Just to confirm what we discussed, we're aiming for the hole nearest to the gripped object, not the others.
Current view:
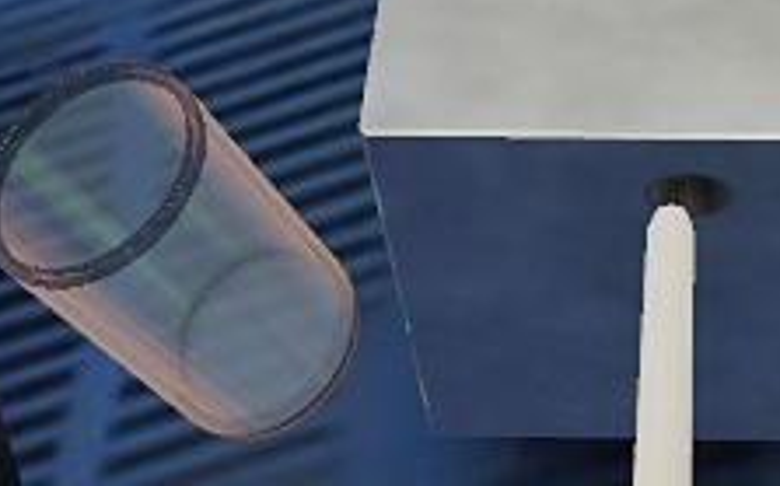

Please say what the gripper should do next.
Swing the gripped object's tail end 6° to the far side, pivoting on its leading end. Move the gripped object 1.9 mm right and 5.3 mm to the far side. Then slide it straight in.
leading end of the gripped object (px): (671, 215)
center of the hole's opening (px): (689, 195)
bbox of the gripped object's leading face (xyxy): [650, 202, 692, 227]
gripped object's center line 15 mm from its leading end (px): (666, 352)
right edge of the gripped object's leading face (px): (692, 215)
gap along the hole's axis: 5.1 mm
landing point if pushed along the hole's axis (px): (672, 169)
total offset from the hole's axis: 5.6 mm
